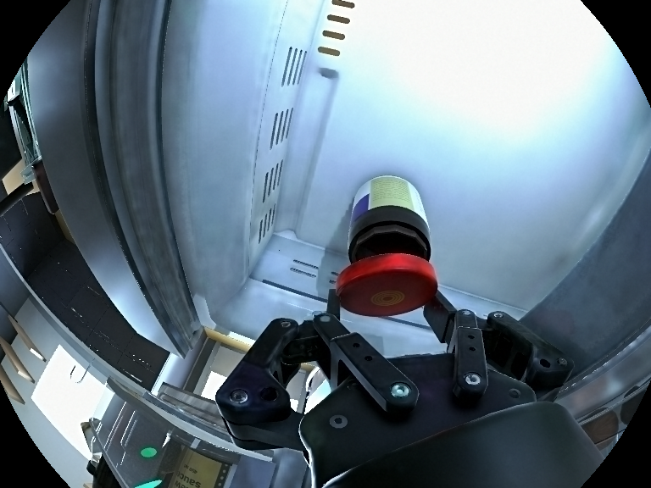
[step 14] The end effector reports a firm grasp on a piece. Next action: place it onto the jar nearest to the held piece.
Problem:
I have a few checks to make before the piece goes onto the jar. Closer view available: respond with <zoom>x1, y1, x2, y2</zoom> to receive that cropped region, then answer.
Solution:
<zoom>290, 170, 490, 370</zoom>
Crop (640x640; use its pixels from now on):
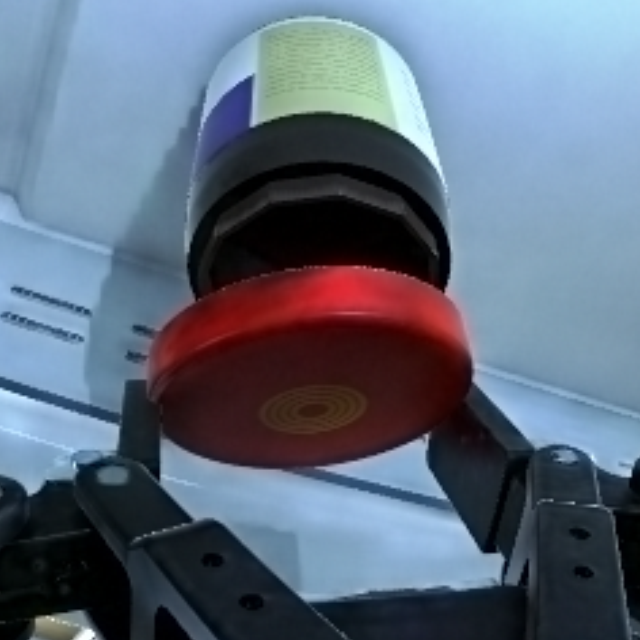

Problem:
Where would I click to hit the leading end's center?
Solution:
[307, 361]

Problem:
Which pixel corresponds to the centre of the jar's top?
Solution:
[320, 295]

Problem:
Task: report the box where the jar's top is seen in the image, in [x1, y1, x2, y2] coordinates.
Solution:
[199, 196, 440, 376]

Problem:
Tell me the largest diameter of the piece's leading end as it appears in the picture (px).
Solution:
319 px

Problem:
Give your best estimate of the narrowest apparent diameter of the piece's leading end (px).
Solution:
160 px

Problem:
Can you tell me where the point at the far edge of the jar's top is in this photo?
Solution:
[319, 377]

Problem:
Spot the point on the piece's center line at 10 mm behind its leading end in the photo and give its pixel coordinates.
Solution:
[312, 405]

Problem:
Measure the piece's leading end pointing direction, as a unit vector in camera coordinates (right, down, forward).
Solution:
[0.04, -0.78, 0.63]

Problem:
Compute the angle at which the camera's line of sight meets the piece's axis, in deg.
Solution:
61°

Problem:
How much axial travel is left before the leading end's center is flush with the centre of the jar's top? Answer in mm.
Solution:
27.6 mm

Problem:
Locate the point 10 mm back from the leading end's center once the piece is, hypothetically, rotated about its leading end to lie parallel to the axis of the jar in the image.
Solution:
[307, 399]

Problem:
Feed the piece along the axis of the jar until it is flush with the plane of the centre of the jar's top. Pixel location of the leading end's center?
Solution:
[308, 269]

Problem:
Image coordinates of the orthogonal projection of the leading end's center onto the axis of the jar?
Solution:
[320, 387]

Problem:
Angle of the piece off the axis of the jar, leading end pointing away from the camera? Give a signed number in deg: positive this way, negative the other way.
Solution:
-13

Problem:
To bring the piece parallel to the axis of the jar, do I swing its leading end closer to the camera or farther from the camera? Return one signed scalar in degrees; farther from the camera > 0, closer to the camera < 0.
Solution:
13

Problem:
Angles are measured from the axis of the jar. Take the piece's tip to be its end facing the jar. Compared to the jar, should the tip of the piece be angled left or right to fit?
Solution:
Right.

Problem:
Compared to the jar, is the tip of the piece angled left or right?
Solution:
Left.

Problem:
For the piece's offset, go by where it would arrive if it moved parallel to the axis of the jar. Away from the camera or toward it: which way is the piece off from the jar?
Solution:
toward

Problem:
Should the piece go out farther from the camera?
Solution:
Yes

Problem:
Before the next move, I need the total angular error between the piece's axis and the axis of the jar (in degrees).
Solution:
14°
